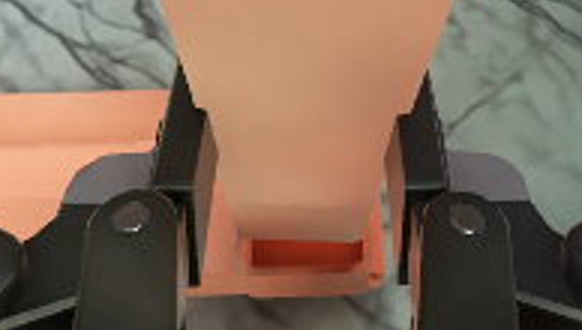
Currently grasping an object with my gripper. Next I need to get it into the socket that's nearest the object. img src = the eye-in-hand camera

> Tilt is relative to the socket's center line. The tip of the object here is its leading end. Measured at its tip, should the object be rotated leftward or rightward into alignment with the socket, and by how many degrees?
Rightward, 3°
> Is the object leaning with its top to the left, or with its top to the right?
Top to the right
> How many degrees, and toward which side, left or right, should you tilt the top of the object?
3 degrees, left
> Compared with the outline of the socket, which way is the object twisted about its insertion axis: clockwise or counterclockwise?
It's twisted clockwise.
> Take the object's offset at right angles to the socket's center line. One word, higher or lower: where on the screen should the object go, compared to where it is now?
lower
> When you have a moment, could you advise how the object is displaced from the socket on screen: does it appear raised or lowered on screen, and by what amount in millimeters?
Raised, 5 mm
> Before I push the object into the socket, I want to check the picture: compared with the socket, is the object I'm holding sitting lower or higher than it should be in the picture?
higher
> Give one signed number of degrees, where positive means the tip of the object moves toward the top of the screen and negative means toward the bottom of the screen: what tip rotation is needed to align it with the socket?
-2
